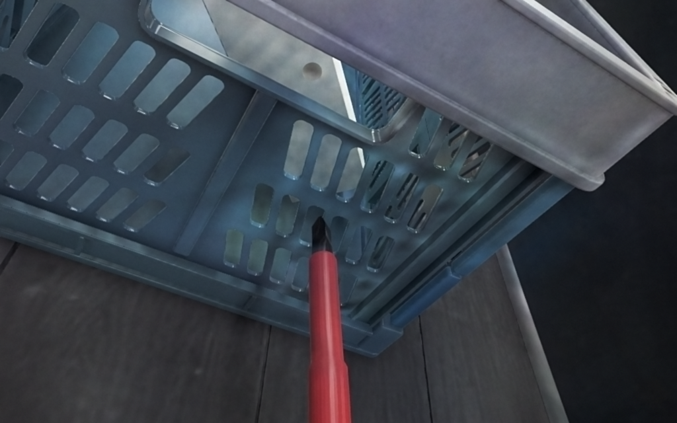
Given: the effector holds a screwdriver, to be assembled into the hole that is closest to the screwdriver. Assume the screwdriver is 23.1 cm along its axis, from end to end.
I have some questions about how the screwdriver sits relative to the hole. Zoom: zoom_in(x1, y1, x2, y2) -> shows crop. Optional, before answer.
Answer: zoom_in(160, 0, 490, 330)
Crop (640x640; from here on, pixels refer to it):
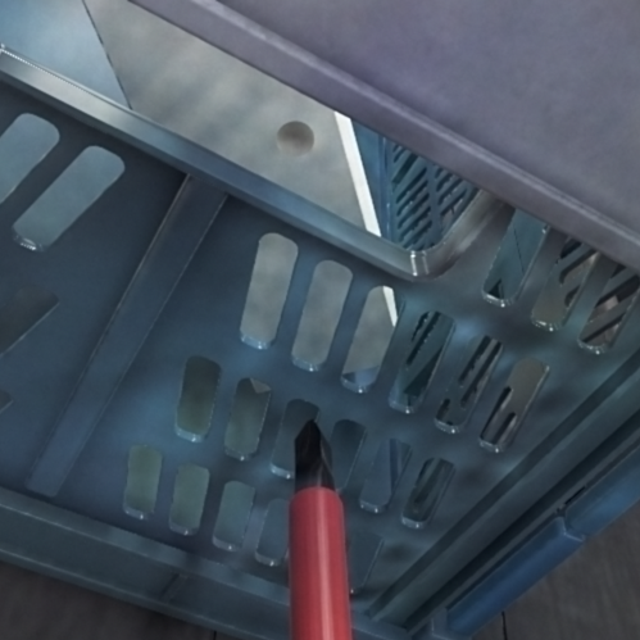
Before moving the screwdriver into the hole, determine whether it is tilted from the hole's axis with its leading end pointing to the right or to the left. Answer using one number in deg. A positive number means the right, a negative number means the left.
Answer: 1
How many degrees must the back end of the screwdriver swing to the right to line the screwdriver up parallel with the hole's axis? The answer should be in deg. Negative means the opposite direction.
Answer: 1
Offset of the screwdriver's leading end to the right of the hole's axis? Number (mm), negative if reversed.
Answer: -0.1
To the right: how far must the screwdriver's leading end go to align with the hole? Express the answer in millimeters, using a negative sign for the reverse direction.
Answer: 0.1
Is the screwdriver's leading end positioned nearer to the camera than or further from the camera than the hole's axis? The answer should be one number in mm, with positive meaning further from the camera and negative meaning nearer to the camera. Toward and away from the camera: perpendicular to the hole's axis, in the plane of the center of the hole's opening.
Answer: -2.2
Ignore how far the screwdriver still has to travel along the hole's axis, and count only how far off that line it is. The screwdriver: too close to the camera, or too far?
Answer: Too close
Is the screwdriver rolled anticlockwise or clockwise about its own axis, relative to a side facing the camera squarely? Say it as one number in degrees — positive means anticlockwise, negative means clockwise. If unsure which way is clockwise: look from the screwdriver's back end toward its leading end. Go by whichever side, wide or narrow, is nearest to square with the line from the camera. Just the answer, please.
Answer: 21
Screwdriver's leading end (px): x=311, y=421
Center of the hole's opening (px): x=295, y=139
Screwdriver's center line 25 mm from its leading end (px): x=317, y=561
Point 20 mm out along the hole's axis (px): x=298, y=192
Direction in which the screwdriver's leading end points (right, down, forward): [-0.06, -0.72, 0.69]
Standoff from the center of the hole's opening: 84.4 mm
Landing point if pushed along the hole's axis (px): x=294, y=129
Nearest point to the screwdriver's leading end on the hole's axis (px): x=313, y=431
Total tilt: 1 deg
